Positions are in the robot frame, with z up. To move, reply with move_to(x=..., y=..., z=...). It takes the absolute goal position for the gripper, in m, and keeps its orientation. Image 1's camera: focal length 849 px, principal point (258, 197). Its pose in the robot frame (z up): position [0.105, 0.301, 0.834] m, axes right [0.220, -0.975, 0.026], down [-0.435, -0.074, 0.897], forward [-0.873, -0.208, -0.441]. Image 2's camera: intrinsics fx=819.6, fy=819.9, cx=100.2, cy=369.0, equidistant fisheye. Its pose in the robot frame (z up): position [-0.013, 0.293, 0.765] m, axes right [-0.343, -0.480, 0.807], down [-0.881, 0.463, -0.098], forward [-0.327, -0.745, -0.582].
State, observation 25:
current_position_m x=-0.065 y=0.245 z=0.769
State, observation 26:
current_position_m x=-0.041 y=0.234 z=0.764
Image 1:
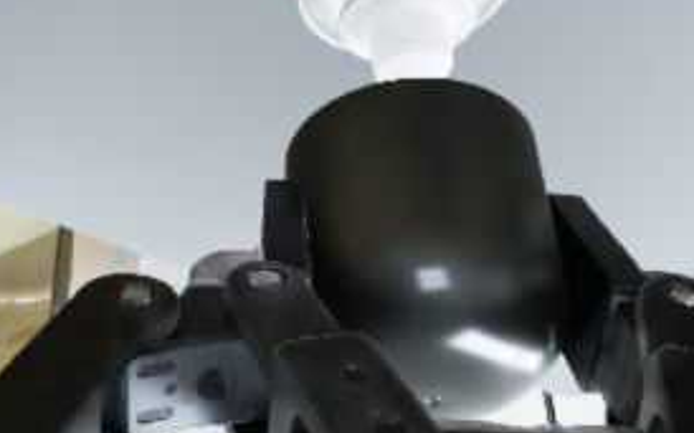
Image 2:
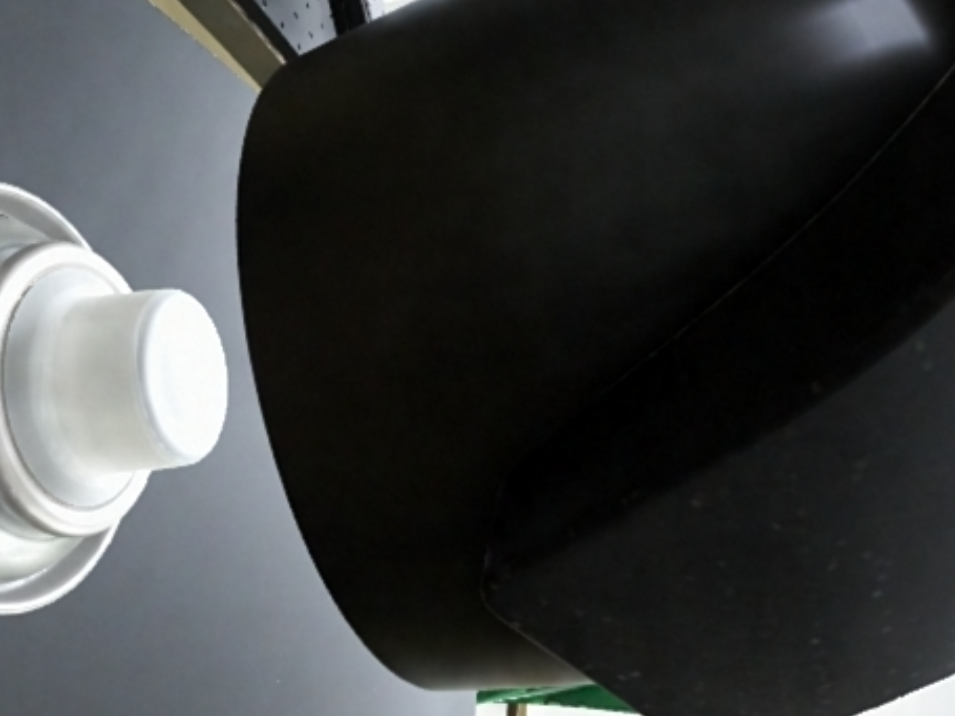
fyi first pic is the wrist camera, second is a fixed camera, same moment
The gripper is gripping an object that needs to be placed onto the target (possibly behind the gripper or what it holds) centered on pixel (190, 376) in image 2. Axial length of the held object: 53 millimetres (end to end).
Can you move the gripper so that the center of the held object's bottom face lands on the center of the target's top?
move_to(x=-0.042, y=0.229, z=0.739)
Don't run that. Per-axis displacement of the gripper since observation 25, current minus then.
x=0.024 y=-0.011 z=-0.005
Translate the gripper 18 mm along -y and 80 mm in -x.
move_to(x=-0.121, y=0.216, z=0.764)
